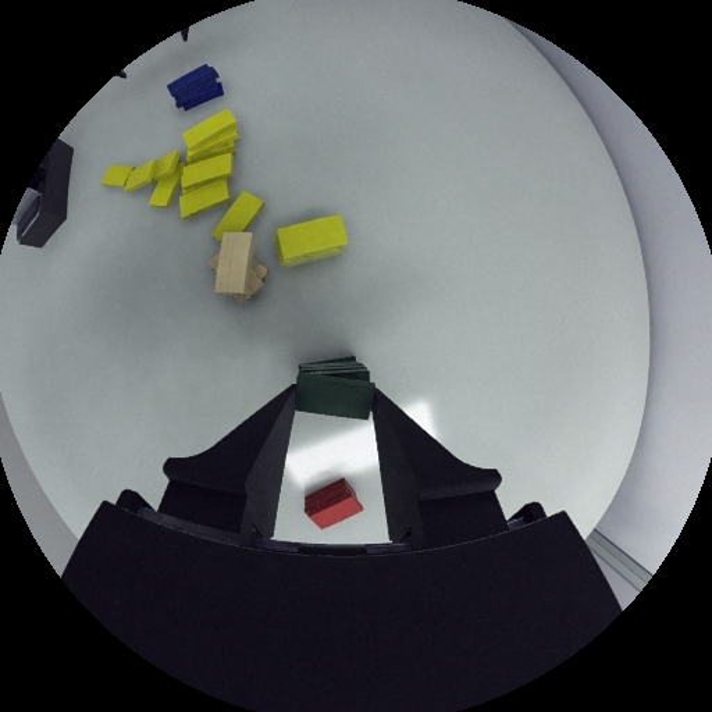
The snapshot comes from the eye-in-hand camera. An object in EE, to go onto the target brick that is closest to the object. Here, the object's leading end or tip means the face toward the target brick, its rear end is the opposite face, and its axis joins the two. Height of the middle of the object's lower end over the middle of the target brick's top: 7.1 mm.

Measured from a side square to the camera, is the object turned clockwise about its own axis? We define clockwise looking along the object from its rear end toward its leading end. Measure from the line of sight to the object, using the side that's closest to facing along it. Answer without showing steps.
Yes
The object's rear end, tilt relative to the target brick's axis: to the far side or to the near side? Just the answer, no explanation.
Far side
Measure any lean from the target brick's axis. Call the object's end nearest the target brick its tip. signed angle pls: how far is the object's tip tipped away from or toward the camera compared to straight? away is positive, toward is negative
-10°
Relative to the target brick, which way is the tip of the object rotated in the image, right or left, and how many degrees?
Right, 9 degrees
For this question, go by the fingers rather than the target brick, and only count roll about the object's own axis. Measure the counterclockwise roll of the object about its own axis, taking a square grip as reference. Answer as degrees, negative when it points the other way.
-6
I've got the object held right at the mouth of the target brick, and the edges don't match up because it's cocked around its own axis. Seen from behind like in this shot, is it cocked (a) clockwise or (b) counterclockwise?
a
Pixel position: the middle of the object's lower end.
(334, 393)
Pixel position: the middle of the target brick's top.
(333, 390)
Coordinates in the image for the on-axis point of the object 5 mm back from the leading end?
(334, 398)
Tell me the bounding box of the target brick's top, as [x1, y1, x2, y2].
[296, 370, 369, 410]
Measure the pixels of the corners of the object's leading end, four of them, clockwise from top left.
(298, 371), (374, 382), (367, 413), (295, 404)
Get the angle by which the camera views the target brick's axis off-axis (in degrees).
18°
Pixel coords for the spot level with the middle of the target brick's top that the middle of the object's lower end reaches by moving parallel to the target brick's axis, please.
(333, 390)
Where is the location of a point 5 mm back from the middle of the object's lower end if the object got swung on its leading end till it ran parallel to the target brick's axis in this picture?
(335, 396)
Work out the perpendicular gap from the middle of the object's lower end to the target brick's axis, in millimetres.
1 mm
